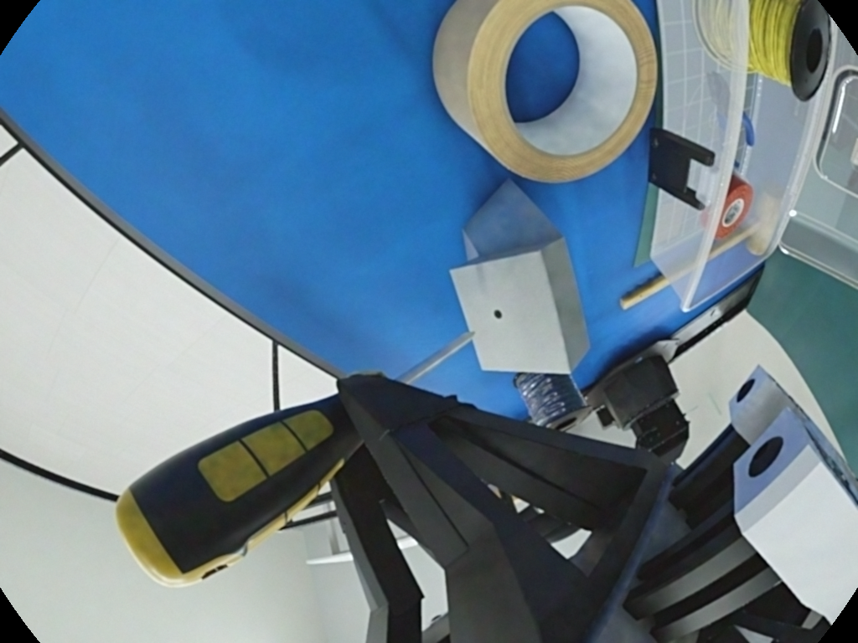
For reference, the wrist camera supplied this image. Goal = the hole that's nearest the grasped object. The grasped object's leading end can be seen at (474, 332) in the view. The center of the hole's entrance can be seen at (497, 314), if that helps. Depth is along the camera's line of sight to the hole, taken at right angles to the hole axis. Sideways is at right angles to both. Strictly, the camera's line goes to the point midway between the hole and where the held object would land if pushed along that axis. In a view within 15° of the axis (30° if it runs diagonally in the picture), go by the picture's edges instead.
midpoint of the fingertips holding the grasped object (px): (350, 406)
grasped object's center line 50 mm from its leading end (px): (424, 367)
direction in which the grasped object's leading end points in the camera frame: [0.50, -0.25, 0.83]
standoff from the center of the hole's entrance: 20.0 mm
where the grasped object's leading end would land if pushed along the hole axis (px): (495, 317)
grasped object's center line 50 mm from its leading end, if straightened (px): (403, 380)
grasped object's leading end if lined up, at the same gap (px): (476, 329)
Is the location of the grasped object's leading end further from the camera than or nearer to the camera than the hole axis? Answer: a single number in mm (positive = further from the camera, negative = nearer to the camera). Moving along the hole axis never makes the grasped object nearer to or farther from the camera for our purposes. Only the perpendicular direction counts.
+2.7
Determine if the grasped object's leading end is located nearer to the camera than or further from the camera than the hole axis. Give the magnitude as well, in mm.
further, 2.7 mm
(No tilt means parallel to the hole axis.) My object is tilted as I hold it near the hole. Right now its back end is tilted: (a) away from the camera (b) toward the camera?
b
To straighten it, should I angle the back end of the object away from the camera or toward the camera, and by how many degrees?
Away from the camera, 18 degrees
